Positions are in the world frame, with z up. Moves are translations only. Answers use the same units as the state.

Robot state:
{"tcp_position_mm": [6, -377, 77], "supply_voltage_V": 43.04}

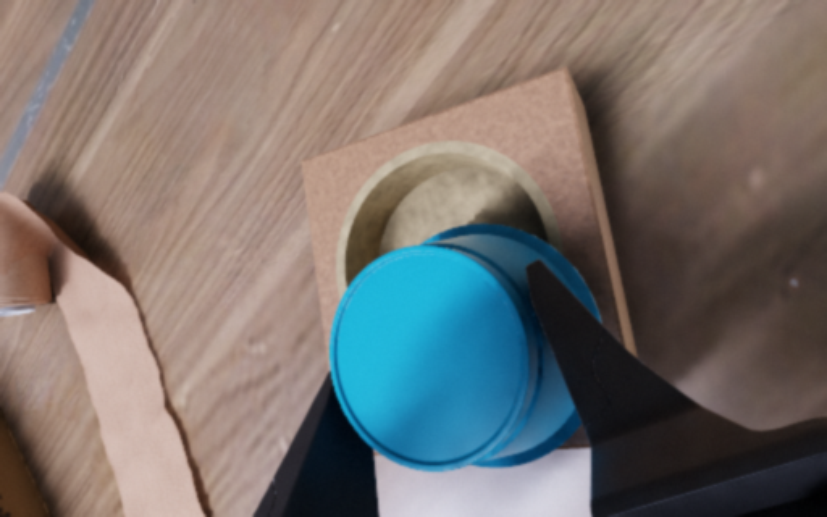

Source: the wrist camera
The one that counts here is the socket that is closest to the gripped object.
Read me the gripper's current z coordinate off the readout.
77 mm

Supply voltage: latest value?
43.04 V

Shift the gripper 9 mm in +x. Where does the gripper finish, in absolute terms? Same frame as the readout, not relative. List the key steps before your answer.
Now at [6, -377, 77]
Move by [9, 0, 0]
x: 6 + 9 = 15
y: -377 + 0 = -377
z: 77 + 0 = 77
Answer: [15, -377, 77]
